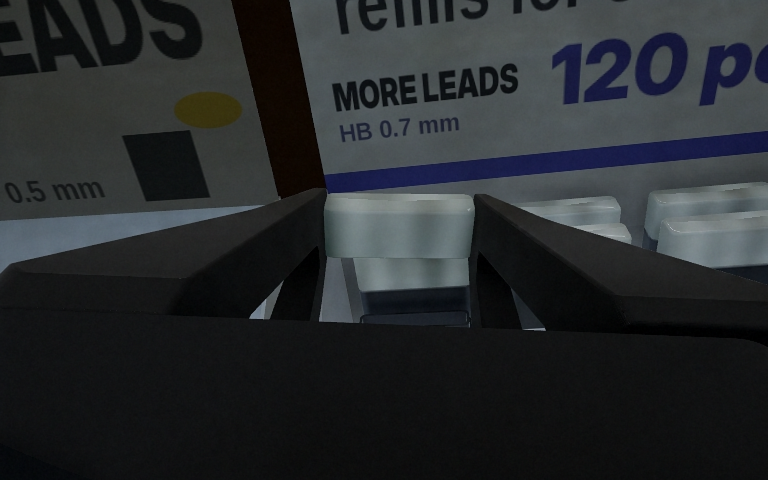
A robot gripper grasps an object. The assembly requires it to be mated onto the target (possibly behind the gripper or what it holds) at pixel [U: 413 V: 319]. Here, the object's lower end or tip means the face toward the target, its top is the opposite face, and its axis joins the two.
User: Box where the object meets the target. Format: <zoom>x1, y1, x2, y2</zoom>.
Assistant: <zoom>230, 160, 550, 480</zoom>
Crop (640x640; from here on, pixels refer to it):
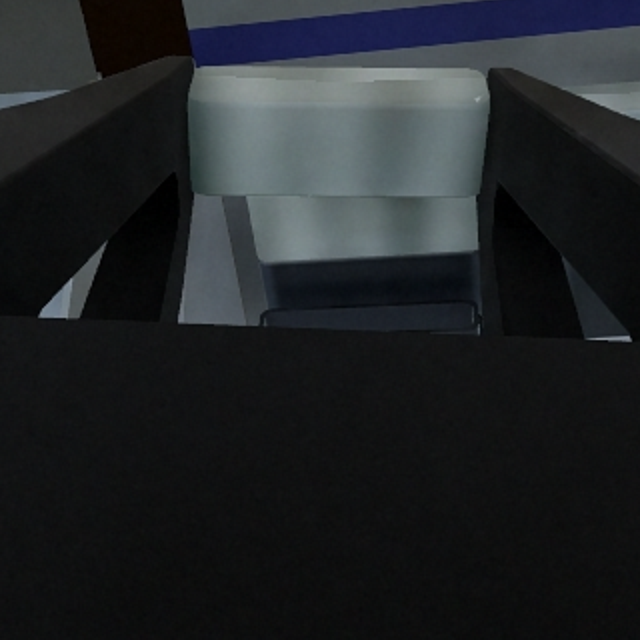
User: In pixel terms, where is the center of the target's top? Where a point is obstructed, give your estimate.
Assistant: (367,319)
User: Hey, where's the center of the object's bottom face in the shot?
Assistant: (335,177)
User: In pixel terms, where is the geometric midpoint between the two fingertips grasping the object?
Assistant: (338,116)
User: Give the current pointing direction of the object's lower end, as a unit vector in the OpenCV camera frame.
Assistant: [-0.01, 0.84, 0.54]
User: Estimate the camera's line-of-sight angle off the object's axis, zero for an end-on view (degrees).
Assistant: 56°
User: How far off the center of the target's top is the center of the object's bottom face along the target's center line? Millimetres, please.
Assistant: 34 mm
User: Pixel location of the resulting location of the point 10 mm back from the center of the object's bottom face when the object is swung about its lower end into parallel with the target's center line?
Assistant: (325,99)
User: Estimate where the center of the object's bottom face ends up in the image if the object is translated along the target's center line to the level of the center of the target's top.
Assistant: (363,400)
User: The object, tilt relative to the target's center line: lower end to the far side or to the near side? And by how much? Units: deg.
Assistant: 0°
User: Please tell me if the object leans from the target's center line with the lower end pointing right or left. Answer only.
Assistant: Left
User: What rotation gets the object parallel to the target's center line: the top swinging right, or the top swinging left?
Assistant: Left
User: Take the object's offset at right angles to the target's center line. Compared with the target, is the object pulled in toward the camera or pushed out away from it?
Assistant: Pulled in
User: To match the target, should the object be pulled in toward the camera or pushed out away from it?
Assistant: Pushed out
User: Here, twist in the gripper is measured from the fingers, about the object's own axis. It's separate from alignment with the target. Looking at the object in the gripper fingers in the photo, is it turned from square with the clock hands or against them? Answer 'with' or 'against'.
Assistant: against
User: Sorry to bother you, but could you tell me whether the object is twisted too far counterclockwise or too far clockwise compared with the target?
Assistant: Counterclockwise
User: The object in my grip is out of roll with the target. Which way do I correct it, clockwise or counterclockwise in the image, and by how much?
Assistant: Clockwise, by 4°.
